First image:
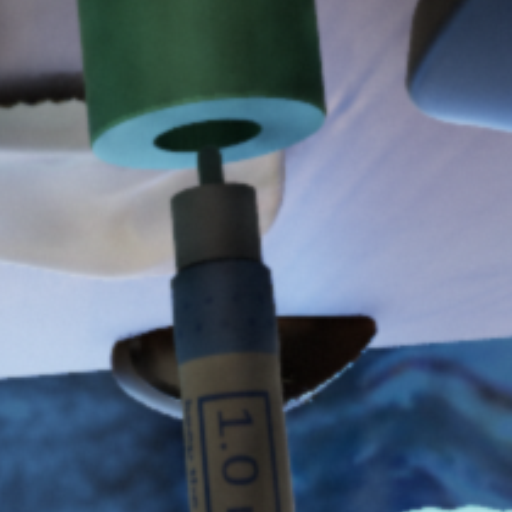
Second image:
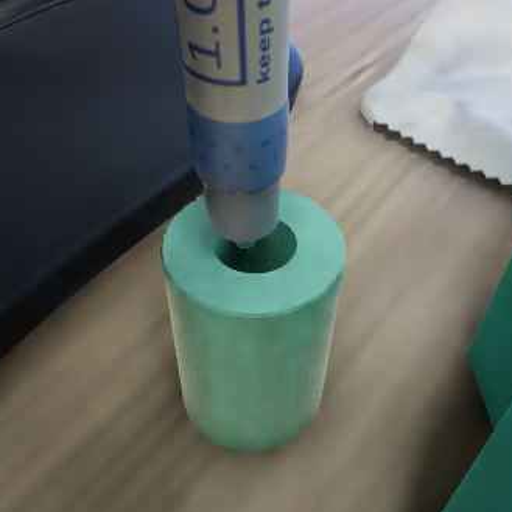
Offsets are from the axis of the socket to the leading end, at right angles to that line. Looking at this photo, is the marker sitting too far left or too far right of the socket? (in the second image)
It's sitting too far left.

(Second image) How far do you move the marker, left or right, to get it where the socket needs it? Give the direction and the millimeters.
1.5 mm right

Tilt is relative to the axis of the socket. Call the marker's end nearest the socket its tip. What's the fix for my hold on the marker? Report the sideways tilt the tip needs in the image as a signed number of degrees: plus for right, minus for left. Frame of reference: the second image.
-1.5°

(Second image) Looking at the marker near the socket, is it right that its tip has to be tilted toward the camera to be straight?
Yes

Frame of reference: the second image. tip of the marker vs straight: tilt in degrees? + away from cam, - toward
+3.4°

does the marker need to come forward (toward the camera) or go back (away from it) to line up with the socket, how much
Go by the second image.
back, 2.7 mm
